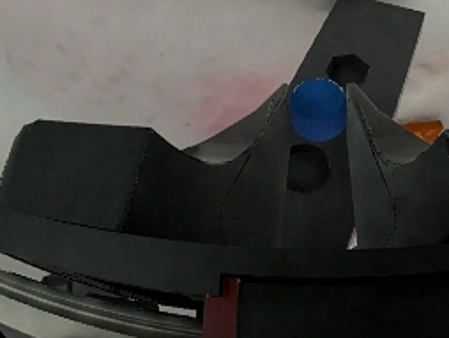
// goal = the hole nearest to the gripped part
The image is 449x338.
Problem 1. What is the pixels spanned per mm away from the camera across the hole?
2.0
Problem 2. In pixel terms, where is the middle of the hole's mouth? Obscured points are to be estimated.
(303, 167)
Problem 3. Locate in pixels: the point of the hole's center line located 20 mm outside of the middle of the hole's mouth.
(298, 144)
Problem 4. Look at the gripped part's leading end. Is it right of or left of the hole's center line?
Right
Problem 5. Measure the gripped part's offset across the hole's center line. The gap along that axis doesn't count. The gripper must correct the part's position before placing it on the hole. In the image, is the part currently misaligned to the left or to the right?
To the right
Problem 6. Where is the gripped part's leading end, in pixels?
(319, 117)
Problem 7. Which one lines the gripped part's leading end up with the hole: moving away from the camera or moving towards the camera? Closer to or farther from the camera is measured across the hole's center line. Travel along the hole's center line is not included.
Towards
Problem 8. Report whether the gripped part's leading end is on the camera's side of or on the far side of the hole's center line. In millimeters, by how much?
6.8 mm to the far side
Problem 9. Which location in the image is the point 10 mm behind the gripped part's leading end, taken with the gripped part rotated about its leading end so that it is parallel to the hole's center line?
(317, 102)
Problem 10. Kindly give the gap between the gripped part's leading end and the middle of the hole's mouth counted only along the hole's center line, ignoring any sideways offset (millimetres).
27.2
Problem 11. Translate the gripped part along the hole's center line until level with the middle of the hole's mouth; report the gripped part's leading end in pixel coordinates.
(322, 151)
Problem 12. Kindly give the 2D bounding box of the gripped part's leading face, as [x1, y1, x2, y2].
[291, 95, 346, 141]
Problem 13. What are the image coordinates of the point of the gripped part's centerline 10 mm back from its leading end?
(317, 102)
